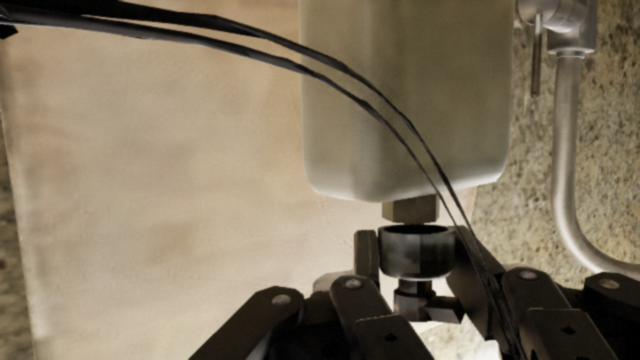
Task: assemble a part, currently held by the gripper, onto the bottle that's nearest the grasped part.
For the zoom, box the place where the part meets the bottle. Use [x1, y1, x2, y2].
[340, 140, 540, 340]
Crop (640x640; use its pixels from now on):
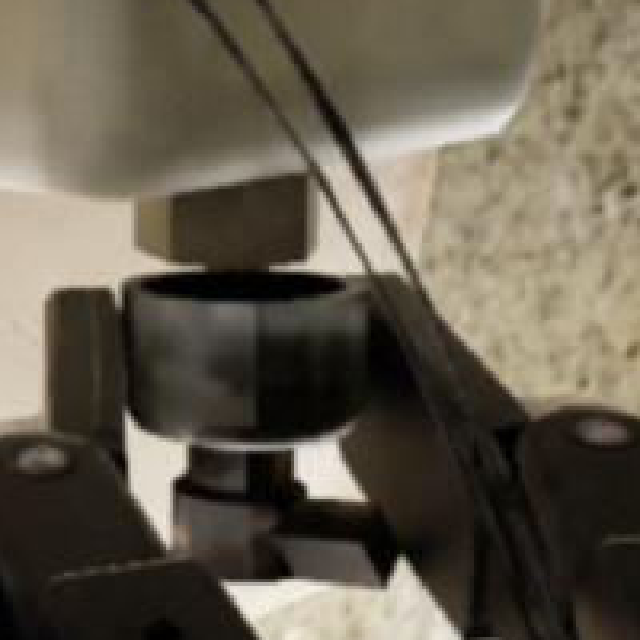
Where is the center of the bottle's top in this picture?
[225, 247]
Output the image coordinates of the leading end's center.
[241, 279]
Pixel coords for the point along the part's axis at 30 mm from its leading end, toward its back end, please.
[237, 558]
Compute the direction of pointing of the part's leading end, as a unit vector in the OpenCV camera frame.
[0.00, -1.00, -0.08]
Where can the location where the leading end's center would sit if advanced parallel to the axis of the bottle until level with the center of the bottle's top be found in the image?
[242, 260]
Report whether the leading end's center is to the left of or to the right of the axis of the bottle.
Right
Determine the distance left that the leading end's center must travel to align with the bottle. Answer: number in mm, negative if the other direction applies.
1.8
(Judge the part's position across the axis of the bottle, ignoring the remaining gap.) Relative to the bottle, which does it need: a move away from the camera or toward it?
away
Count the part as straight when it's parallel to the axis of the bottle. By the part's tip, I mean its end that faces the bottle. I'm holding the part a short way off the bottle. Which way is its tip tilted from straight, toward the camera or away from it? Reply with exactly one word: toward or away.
away
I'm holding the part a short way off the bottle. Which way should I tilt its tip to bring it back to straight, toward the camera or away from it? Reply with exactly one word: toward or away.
toward
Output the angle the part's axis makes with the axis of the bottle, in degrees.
5.1 deg
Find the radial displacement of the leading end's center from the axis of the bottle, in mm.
5.8 mm
